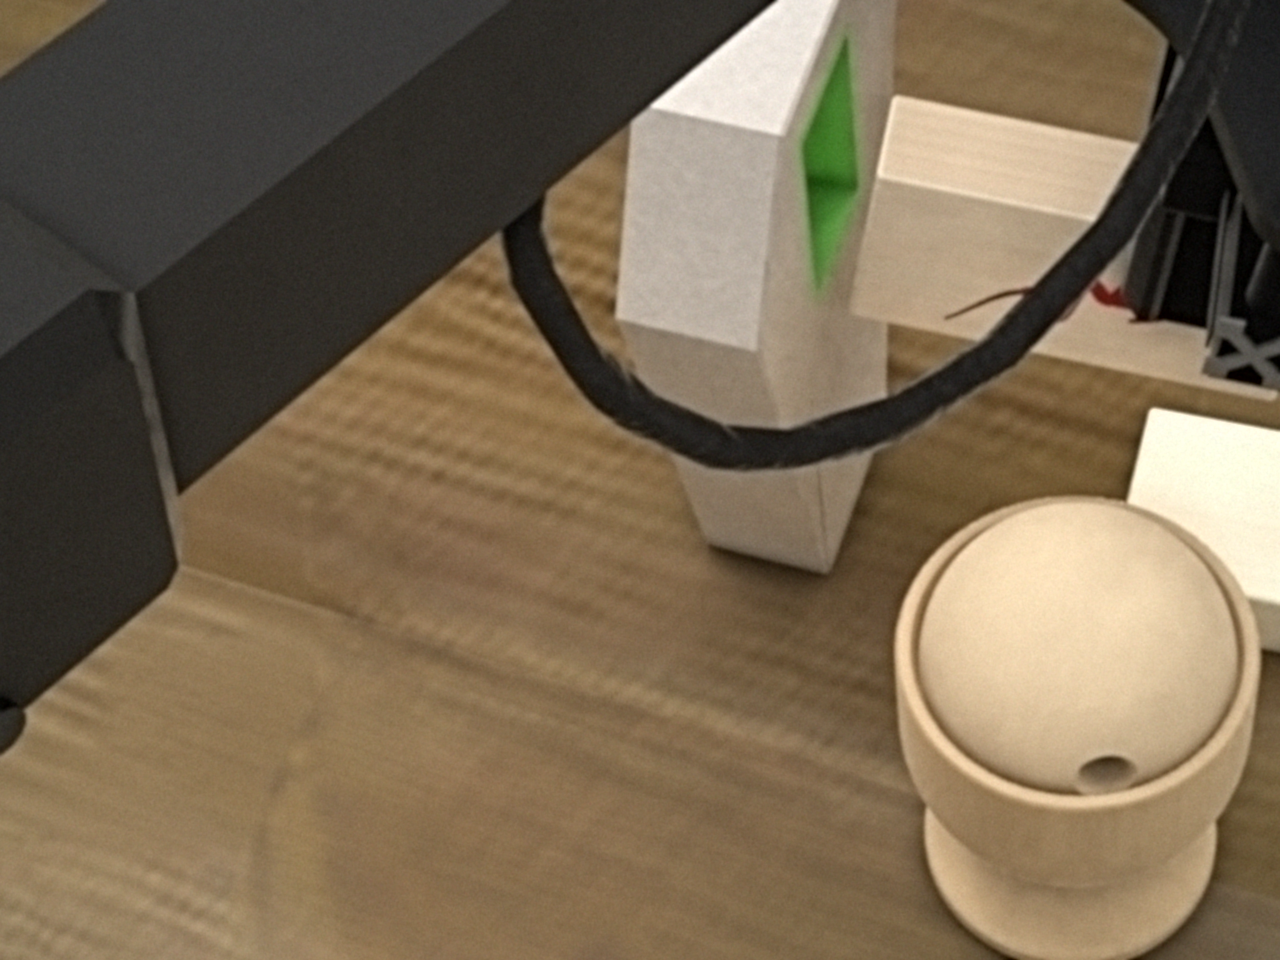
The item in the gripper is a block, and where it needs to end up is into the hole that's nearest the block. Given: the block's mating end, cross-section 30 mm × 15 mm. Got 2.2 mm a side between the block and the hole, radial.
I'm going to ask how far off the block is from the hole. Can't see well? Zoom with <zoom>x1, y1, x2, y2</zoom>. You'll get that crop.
<zoom>740, 0, 1240, 500</zoom>
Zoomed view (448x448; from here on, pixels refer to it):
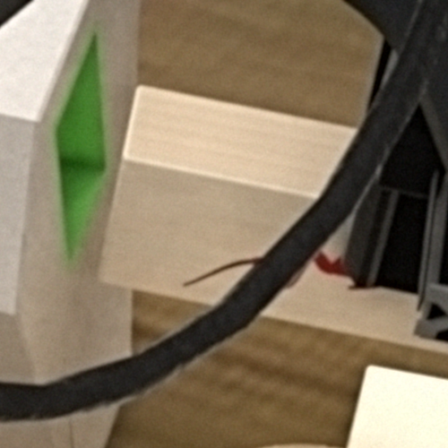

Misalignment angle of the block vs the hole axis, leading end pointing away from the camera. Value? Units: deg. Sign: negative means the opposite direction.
-12

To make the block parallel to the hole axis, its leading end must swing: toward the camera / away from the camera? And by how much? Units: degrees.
12° away

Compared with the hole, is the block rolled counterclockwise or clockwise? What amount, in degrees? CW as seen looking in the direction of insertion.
7° clockwise

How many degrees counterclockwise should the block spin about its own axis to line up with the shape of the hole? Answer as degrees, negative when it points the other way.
7

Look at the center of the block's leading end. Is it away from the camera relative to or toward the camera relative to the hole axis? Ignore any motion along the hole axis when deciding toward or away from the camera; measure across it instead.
away

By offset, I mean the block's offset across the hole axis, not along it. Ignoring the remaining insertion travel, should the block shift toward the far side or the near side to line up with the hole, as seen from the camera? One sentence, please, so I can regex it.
It should shift toward the near side.

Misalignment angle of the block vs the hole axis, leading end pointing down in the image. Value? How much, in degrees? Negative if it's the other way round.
1
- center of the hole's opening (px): (82, 150)
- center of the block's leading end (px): (116, 184)
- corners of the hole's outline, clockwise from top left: (95, 29), (106, 167), (68, 265), (55, 131)
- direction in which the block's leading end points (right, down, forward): [-0.98, -0.20, 0.05]
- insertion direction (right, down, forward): [-0.94, -0.23, 0.26]
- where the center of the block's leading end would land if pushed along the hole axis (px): (80, 177)
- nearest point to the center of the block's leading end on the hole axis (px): (118, 158)
